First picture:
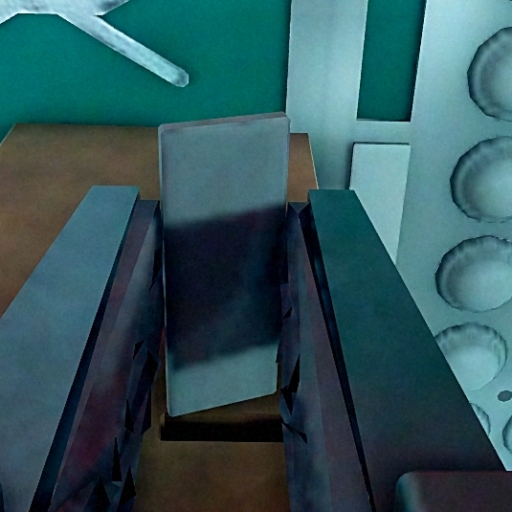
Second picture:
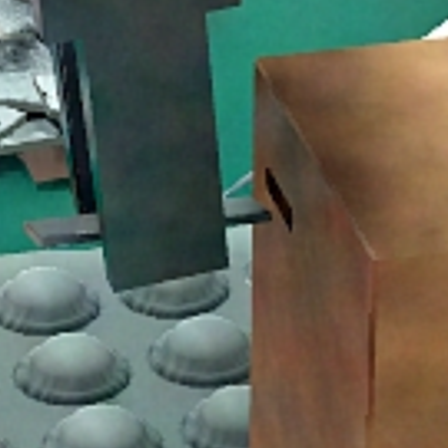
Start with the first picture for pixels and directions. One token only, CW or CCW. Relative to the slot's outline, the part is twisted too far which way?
CCW
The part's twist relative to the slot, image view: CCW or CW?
CCW
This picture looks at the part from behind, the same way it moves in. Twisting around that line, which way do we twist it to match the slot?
Clockwise.
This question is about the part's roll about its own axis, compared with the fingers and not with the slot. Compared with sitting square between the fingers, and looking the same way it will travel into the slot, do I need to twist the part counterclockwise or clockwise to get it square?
clockwise
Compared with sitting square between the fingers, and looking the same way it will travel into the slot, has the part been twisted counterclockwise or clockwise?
counterclockwise
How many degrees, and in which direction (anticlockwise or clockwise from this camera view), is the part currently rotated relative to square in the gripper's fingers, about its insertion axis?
17°, anticlockwise
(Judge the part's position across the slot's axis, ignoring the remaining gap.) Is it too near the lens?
No
